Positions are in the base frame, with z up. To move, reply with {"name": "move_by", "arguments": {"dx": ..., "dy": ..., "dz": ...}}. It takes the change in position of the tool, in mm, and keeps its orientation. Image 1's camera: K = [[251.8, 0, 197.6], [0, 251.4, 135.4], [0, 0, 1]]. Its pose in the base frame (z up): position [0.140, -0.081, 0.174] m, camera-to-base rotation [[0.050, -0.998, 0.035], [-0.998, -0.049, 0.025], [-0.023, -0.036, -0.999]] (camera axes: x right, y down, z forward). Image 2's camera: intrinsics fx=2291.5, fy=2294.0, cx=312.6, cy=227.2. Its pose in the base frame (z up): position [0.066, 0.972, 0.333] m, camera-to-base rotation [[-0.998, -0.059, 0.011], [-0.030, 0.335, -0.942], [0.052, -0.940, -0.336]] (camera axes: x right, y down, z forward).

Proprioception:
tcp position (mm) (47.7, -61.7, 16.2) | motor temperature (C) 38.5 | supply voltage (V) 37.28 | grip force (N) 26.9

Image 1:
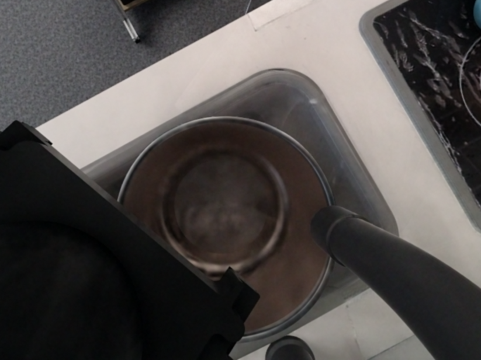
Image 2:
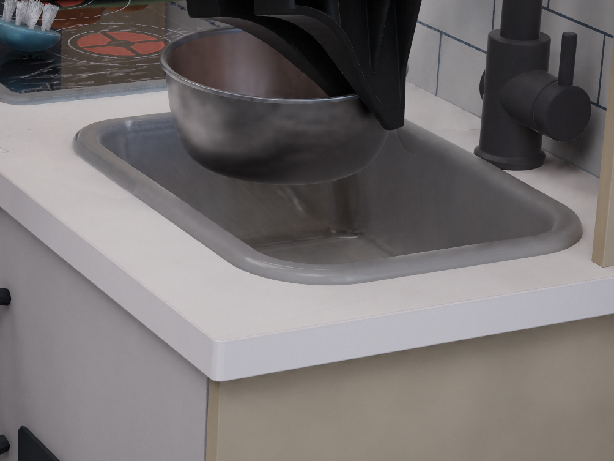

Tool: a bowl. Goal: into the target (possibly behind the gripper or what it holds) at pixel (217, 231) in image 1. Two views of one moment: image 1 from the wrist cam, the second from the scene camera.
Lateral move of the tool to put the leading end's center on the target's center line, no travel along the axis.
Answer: {"name": "move_by", "arguments": {"dx": -20.7, "dy": 0.3, "dz": 0.0}}

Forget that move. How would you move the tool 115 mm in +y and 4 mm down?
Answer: {"name": "move_by", "arguments": {"dx": 0.0, "dy": 115.0, "dz": -4.0}}

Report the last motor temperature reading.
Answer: 38.5 C
